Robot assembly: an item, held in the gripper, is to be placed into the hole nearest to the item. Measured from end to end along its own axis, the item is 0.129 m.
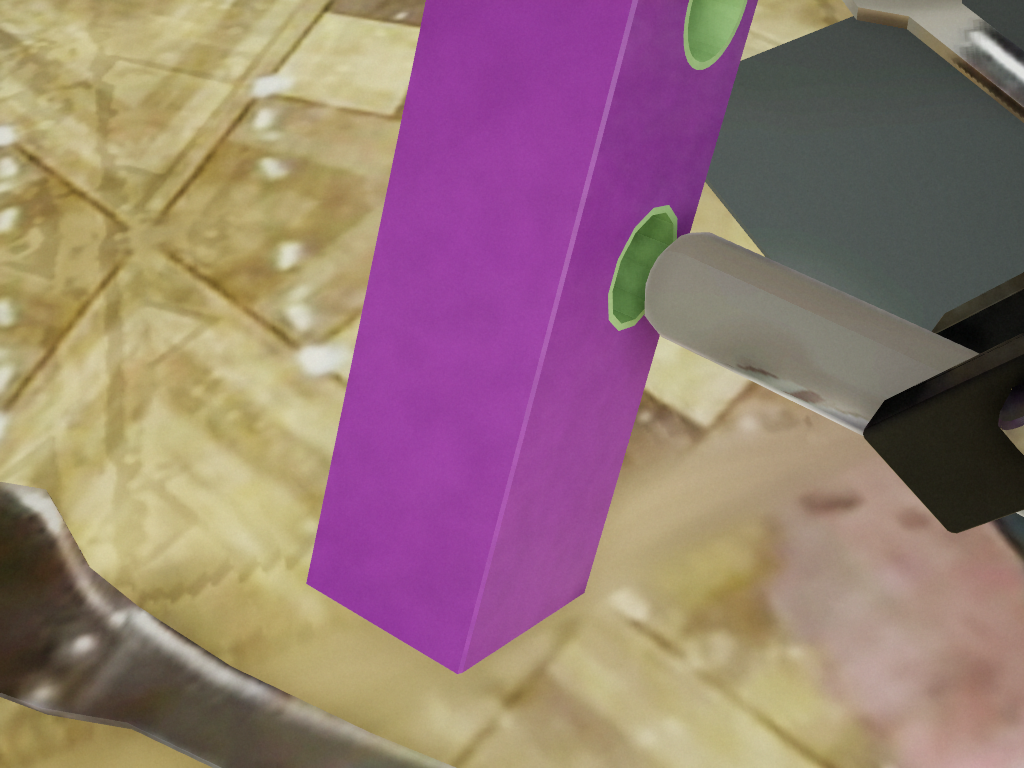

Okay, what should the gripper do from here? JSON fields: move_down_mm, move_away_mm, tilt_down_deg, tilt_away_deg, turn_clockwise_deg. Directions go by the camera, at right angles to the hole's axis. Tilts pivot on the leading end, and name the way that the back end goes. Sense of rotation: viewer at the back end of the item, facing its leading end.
{"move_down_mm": 0.5, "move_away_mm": -0.1, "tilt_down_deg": -3, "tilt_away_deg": -2, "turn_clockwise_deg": 0}
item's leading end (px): (656, 270)
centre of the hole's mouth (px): (643, 268)
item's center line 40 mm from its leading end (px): (863, 370)
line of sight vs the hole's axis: 67°
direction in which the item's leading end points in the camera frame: [-0.81, -0.44, 0.39]
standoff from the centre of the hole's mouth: 2.3 mm
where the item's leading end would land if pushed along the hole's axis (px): (645, 265)
